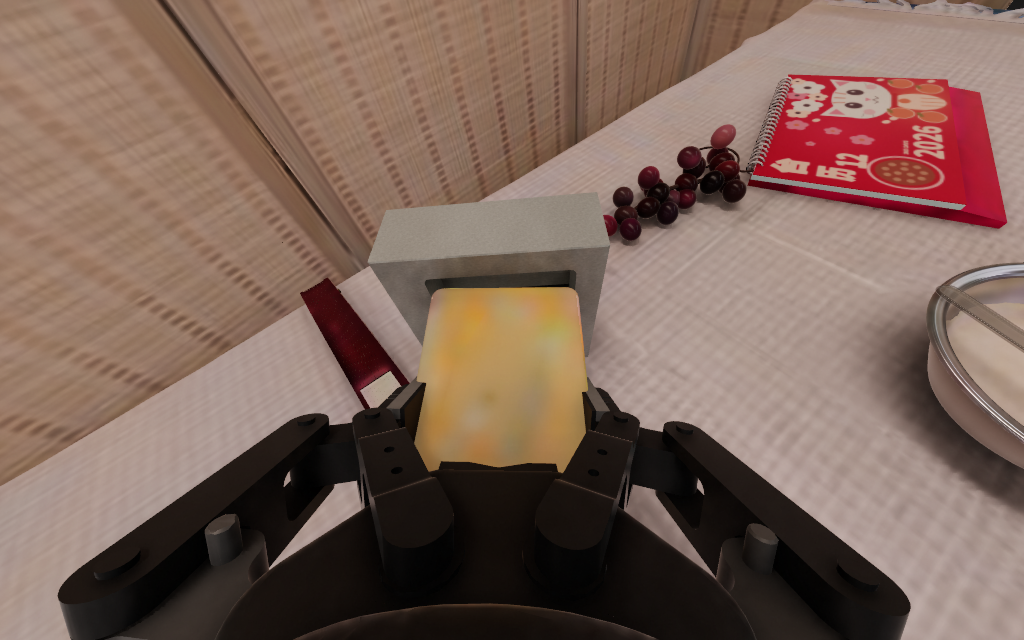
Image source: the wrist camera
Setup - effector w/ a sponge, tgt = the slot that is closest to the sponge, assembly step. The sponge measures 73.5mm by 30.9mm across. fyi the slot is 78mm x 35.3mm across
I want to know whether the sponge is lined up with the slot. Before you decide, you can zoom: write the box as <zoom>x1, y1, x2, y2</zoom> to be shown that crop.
<zoom>320, 210, 660, 550</zoom>
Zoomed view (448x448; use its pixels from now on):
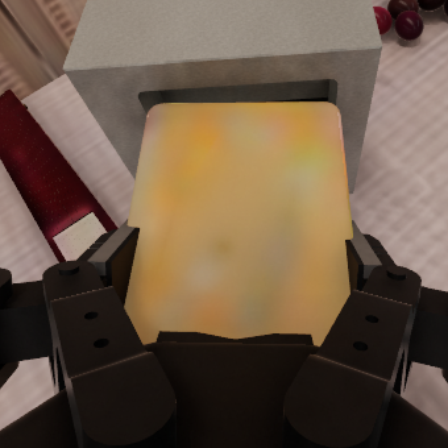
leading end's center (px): (245, 122)
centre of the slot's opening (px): (240, 114)
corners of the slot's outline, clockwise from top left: (135, 92), (338, 78), (333, 134), (160, 143)
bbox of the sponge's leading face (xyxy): [154, 99, 333, 142]
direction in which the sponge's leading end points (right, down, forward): [0.02, -0.86, 0.51]
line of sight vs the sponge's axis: 56 deg
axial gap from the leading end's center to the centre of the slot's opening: 3.6 mm
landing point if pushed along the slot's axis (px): (245, 115)
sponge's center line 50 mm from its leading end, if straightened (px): (243, 237)

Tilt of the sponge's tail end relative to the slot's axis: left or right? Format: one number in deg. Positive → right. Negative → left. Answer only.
-1

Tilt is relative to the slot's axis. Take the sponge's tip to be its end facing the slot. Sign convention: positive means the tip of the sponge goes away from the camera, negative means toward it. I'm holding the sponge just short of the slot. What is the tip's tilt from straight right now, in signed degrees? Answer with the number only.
-4

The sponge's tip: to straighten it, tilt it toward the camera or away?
Away, by 4°.

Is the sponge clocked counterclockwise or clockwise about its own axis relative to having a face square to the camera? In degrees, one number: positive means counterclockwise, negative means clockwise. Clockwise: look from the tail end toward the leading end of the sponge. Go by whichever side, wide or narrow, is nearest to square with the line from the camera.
5

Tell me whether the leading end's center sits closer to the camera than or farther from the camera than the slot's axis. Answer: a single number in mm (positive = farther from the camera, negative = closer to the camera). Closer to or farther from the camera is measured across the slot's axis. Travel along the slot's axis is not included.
0.6

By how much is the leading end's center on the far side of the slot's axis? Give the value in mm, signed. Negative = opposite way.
0.6

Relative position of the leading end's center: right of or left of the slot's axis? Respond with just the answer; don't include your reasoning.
right

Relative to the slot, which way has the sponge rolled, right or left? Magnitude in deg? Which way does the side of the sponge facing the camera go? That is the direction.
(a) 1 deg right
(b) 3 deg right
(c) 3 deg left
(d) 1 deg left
b
